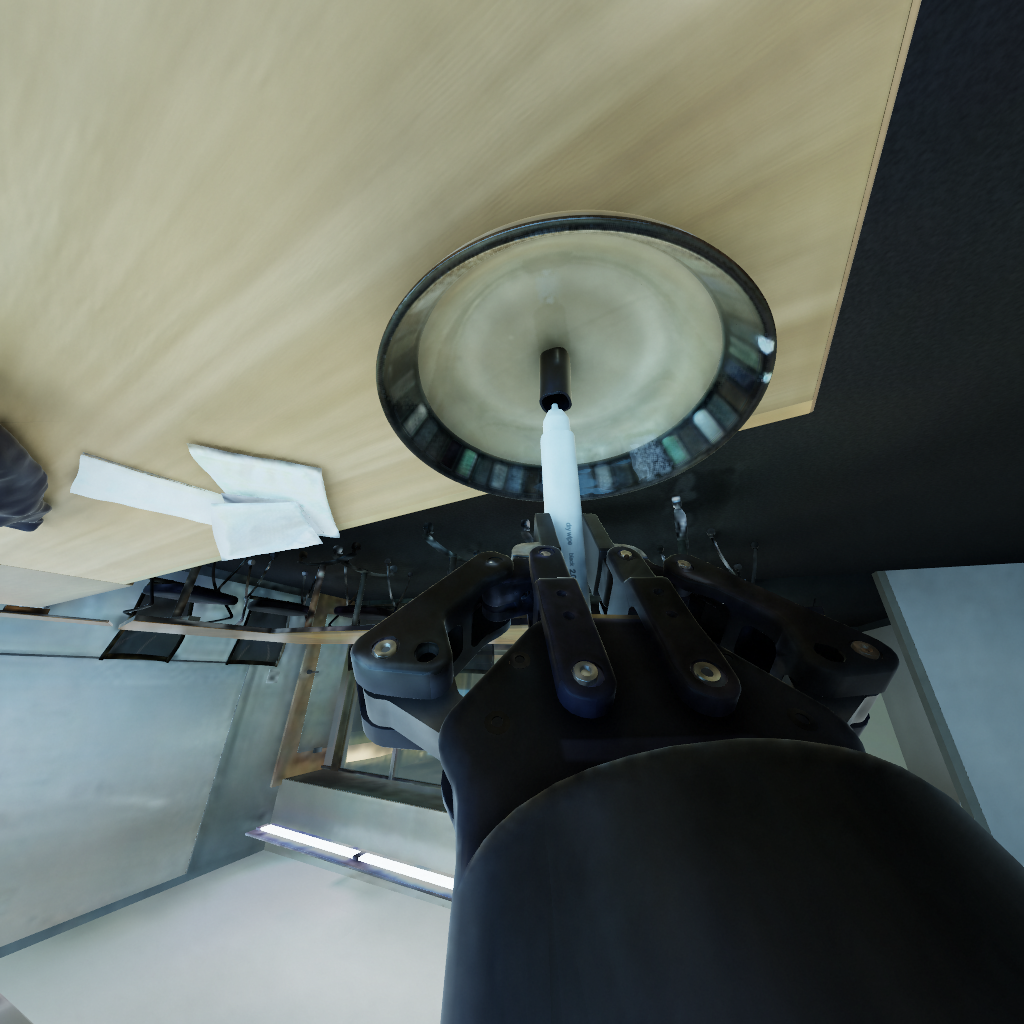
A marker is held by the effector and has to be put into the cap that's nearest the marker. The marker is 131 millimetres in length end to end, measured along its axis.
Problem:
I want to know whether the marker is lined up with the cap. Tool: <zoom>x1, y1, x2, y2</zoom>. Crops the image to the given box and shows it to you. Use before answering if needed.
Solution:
<zoom>510, 380, 610, 480</zoom>
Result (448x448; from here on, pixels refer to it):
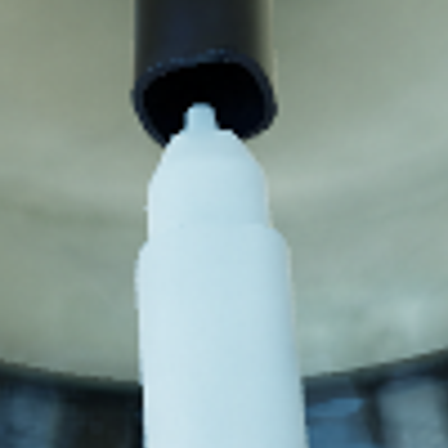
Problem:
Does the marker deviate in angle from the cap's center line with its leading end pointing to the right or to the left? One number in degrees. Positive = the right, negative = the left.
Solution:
-2.3
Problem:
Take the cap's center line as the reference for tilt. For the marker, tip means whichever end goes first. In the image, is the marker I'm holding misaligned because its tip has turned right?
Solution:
No
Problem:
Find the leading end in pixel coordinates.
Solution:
(199, 109)
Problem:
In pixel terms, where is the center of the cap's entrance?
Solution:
(204, 104)
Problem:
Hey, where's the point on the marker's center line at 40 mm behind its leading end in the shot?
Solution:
(219, 373)
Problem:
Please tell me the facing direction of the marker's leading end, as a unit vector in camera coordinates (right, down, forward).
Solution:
[-0.01, -0.90, 0.43]
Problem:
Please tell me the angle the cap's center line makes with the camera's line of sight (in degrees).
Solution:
49.0 degrees
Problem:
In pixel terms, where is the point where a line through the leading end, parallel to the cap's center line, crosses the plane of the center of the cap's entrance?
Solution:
(199, 94)
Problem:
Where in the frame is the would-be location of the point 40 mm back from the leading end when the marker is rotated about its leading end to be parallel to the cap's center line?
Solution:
(206, 377)
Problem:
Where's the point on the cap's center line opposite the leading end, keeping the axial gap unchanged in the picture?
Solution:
(204, 119)
